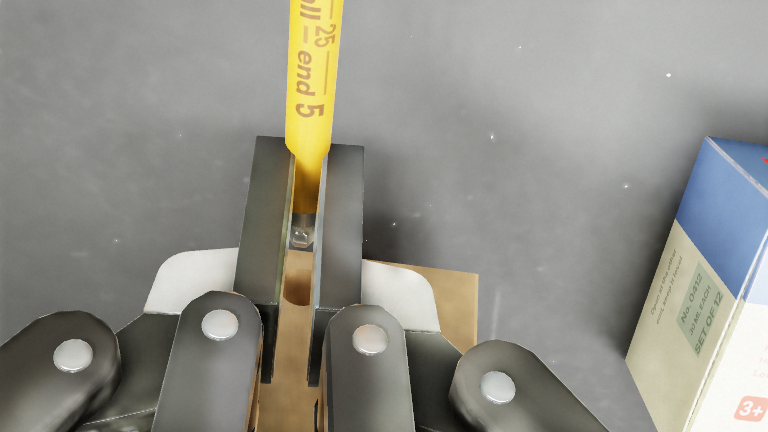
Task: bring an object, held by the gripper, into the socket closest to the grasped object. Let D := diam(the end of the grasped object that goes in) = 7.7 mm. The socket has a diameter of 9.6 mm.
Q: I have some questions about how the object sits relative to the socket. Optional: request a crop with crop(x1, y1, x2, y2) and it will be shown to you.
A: crop(220, 160, 470, 410)
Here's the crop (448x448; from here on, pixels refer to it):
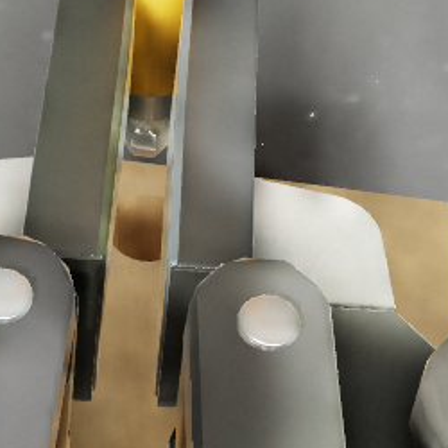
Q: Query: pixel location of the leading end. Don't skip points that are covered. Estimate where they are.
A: [145, 143]
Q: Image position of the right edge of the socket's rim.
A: [188, 229]
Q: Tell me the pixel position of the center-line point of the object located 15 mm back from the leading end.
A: [151, 45]
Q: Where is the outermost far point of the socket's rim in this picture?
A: [149, 194]
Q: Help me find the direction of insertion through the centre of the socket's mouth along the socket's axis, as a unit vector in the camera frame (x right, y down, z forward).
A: [-0.10, 0.62, 0.77]
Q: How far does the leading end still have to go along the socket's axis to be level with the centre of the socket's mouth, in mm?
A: 21.4 mm
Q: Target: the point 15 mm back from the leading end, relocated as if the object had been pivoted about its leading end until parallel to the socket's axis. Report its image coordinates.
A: [150, 52]
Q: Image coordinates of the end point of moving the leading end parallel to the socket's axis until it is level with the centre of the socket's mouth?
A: [140, 254]
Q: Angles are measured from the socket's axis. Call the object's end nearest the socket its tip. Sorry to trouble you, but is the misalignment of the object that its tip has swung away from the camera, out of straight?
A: No
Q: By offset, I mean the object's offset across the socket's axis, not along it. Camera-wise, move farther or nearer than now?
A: Farther
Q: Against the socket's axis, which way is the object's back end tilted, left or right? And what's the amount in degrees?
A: right, 1°
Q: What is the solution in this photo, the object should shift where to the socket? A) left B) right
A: B
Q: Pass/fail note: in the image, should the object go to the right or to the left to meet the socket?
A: To the right
